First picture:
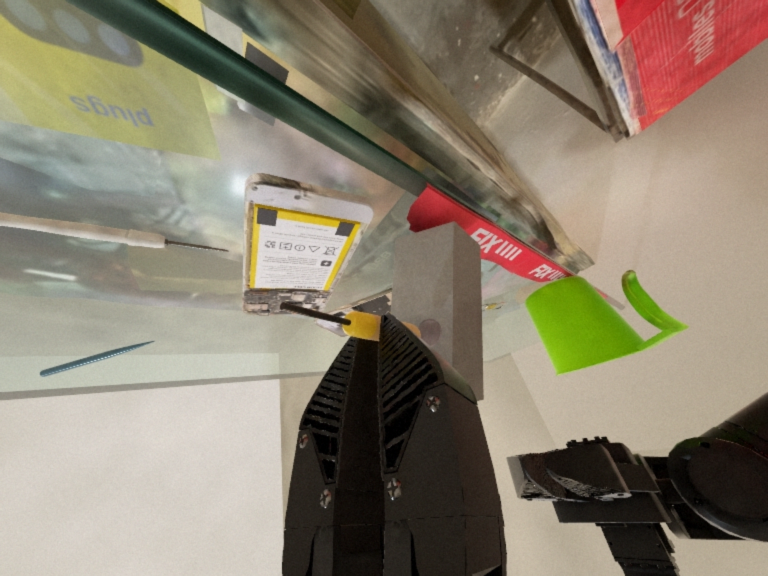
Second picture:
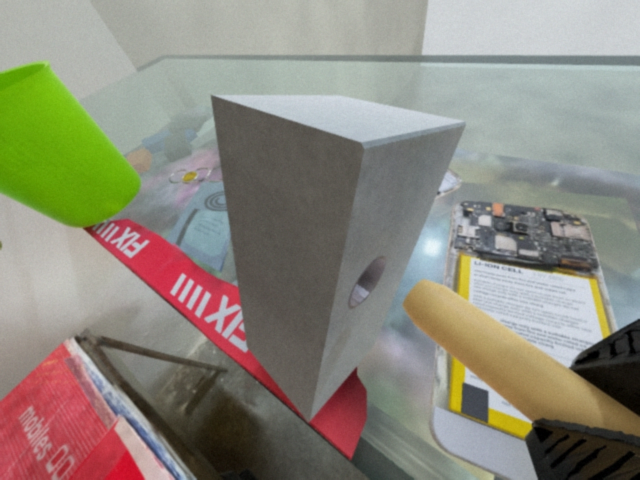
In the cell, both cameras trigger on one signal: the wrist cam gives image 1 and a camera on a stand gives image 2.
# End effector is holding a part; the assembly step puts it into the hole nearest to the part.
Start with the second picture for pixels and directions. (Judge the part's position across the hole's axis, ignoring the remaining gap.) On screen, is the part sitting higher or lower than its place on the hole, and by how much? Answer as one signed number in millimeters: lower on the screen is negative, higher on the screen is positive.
+4.7 mm

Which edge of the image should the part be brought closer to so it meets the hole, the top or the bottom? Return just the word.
bottom

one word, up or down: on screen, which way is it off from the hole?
up

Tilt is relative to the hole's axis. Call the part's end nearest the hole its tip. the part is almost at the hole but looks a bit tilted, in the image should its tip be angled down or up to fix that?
its tip should be angled down.

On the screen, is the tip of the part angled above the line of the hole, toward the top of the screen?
Yes

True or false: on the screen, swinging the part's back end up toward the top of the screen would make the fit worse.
False

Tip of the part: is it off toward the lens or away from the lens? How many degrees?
Away from the lens, 5.8°

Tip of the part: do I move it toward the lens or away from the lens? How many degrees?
Toward the lens, 5.8°
